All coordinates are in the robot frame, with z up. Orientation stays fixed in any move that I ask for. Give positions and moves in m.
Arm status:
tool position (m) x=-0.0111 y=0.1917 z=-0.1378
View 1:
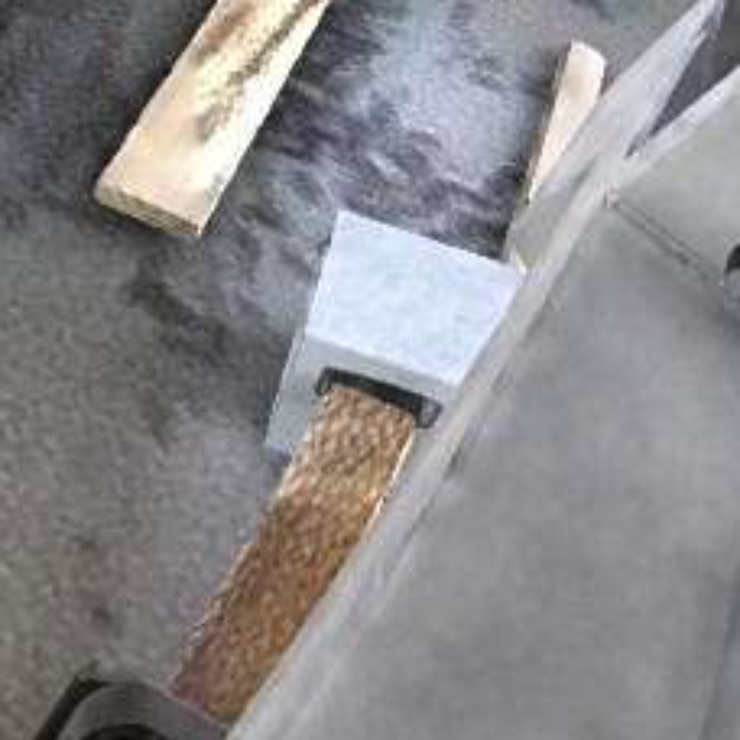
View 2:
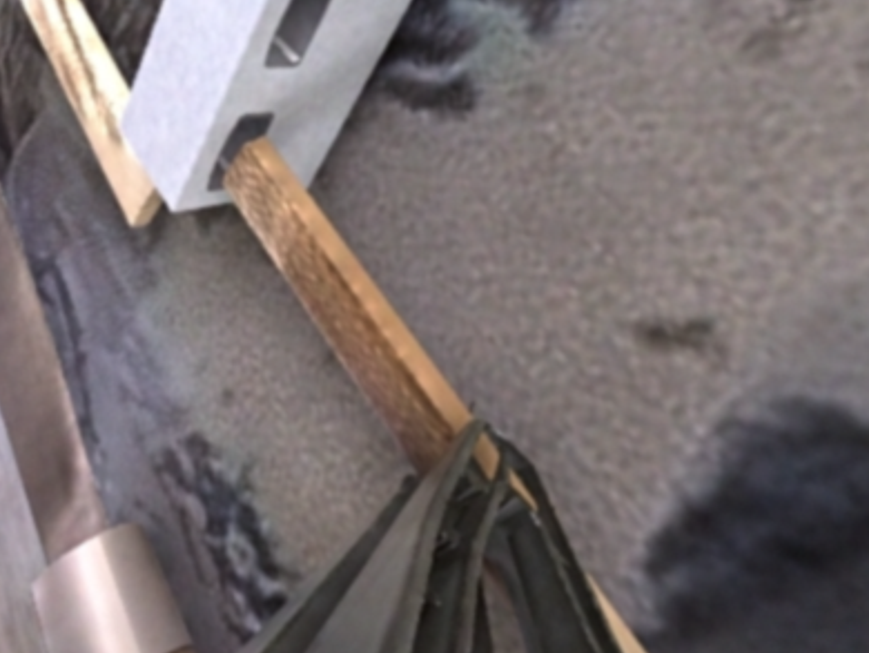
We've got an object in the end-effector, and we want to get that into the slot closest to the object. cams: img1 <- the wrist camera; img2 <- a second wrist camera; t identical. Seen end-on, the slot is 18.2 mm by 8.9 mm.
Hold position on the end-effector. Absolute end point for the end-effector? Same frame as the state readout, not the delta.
x=-0.0111 y=0.1917 z=-0.1378
